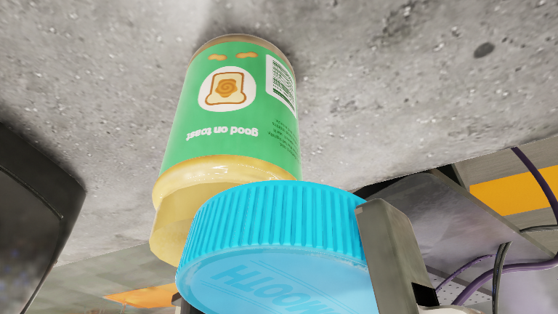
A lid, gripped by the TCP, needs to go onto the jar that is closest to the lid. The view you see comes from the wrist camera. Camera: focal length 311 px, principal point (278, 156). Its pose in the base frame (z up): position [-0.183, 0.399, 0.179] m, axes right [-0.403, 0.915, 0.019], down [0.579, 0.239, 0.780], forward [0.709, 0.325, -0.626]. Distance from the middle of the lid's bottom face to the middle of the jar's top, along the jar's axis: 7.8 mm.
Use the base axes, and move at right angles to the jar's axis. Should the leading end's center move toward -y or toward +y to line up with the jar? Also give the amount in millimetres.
-y, 14 mm
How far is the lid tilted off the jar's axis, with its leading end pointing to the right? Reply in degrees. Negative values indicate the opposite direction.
6
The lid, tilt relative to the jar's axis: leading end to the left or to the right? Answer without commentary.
right
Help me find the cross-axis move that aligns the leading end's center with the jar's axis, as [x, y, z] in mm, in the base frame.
[34.7, -14.3, 0.0]
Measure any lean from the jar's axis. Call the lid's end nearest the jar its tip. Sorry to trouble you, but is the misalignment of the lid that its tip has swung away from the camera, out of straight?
Yes
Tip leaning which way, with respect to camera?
Away from the camera.
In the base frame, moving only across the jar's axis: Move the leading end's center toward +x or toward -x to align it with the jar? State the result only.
+x
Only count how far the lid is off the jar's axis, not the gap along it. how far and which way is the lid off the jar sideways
25 mm right
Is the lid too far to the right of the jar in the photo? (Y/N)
Y
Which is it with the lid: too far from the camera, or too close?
Too close to the camera, 28 mm.
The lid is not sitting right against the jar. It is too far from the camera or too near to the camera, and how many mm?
Too near to the camera, by 28 mm.
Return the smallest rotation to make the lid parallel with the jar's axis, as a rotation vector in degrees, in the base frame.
[-7, 3, 0]
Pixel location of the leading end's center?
(290, 242)
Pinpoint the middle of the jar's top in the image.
(227, 251)
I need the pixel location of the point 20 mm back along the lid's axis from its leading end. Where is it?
(287, 299)
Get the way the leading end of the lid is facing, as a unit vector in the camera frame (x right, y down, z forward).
[0.07, -0.71, 0.70]
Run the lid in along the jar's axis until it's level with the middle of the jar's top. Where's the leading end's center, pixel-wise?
(289, 223)
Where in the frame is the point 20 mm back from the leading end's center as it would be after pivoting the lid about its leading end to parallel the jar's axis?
(292, 301)
